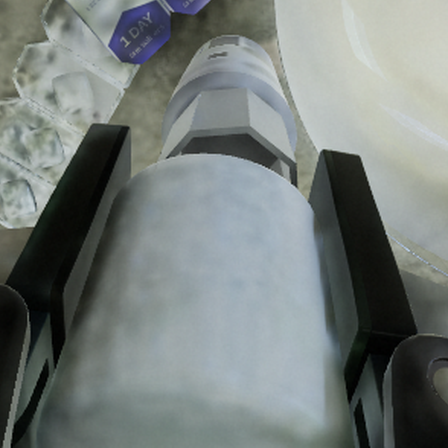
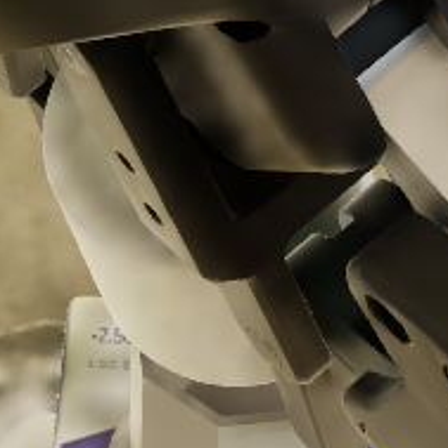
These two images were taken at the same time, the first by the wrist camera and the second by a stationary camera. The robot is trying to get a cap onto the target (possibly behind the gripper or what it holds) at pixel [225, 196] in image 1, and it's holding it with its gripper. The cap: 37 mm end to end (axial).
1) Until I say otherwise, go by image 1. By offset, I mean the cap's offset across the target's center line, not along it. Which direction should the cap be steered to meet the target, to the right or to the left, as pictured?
It should be steered to the right.

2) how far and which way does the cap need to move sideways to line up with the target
1.6 mm right

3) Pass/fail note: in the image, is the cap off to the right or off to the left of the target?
Off to the left

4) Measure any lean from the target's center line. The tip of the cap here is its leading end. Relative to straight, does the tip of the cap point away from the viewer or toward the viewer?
toward
